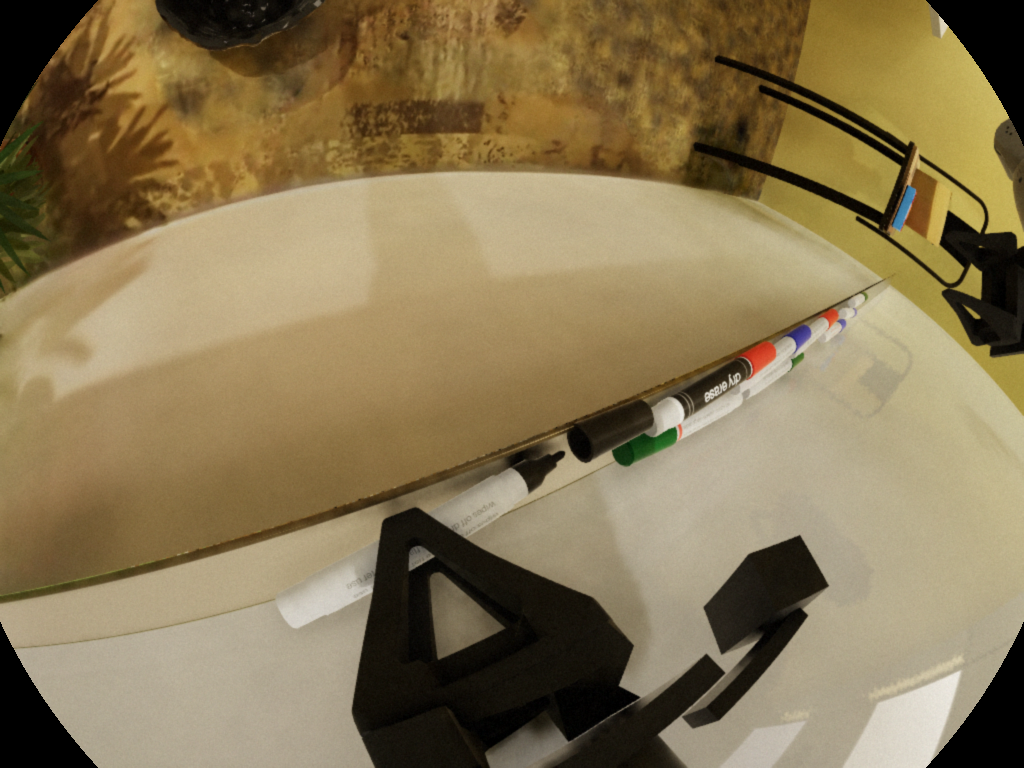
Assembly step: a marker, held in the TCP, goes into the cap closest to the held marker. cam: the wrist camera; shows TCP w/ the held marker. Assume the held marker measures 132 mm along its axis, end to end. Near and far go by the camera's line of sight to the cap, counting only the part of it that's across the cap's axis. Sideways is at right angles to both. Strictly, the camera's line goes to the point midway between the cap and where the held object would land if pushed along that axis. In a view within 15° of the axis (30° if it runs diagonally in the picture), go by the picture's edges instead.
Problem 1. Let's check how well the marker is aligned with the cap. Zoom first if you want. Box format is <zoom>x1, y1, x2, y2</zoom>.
<zoom>500, 380, 620, 500</zoom>
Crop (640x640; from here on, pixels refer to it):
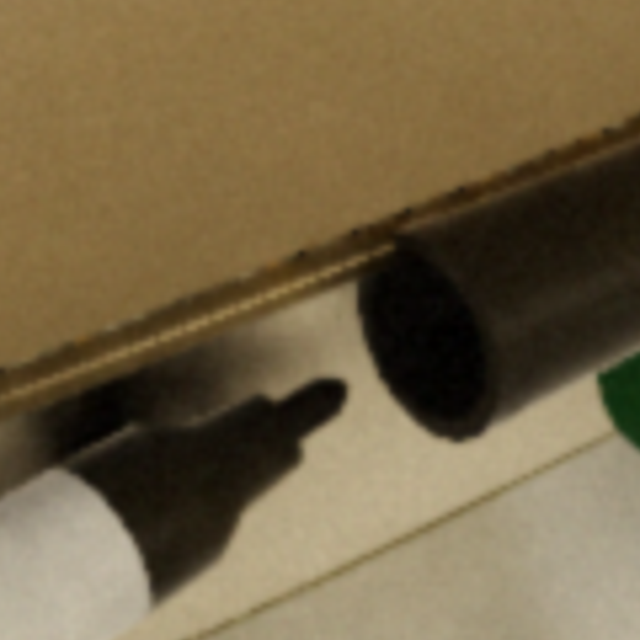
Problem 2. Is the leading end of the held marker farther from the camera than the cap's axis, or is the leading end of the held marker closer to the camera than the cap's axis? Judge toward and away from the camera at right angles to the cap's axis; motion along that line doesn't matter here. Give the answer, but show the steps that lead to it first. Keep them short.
Leading end at [342, 386], cap at [426, 337]
Gap along the axis ≈ 1.3 mm
Pushed straight in, it lands at [354, 381]
Its miss has a component of 82.5 px farther from the camera
Scale that way ≈ 6.48 px/mm
Offset = 82.5 / 6.48 = 12.7 mm
So: farther
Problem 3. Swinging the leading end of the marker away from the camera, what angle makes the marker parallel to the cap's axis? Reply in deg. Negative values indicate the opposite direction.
-2
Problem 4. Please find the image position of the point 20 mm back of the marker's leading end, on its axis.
[161, 503]
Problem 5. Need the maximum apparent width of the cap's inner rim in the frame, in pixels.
181
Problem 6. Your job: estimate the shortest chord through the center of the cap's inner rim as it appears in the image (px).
99
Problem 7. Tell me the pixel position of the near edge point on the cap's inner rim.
[473, 316]
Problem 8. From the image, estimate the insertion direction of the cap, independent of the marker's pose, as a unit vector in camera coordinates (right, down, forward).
[0.85, -0.26, 0.45]
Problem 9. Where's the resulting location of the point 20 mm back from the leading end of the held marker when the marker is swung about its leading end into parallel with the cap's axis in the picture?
[141, 473]
